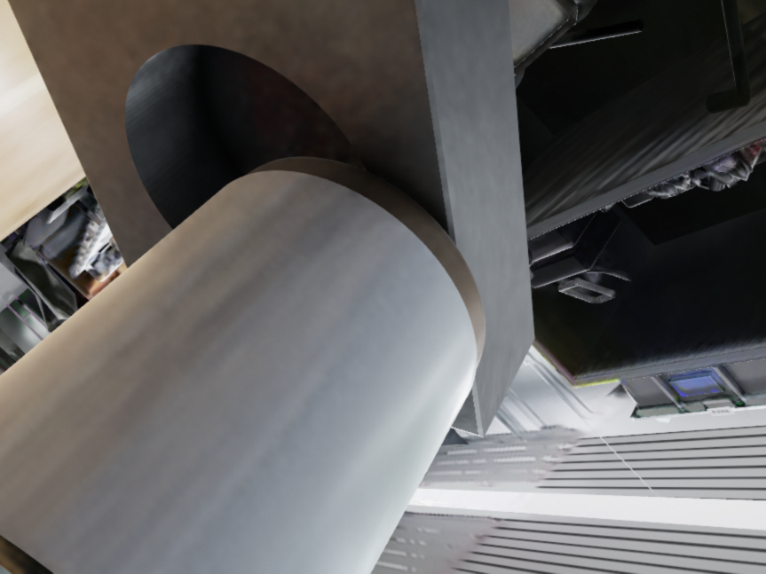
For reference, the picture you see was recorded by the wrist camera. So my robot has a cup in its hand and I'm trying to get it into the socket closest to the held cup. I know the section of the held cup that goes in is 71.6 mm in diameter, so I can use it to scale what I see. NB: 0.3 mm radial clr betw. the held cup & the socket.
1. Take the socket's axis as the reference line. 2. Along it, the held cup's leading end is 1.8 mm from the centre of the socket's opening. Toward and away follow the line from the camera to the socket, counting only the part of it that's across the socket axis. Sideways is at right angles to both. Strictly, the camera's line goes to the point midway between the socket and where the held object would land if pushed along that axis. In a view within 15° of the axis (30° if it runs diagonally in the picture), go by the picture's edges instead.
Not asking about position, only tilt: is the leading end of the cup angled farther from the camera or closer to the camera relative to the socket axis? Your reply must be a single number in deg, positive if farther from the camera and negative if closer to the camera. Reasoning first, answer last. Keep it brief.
If it were straight, the cup would be seen about 52° from end-on
It's seen about 50° from end-on
Its tail end leans 52 - 50 = 2° closer to the camera, so its leading end points farther from the camera
=> 2
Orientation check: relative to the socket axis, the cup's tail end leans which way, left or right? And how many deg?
1 degree left
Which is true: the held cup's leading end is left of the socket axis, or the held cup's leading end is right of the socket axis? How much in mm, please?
32.2 mm right
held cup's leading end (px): [352, 282]
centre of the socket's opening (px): [248, 189]
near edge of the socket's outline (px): [315, 99]
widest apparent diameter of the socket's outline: 317 px
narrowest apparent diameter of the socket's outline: 191 px
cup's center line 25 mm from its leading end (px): [294, 353]
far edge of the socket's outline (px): [198, 257]
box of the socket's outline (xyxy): [124, 44, 384, 309]
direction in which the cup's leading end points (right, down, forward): [0.47, -0.56, 0.69]
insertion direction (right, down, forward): [0.47, -0.58, 0.66]
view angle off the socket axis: 52 degrees
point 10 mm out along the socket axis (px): [222, 214]
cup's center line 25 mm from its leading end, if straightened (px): [294, 356]
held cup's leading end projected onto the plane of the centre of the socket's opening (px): [356, 277]
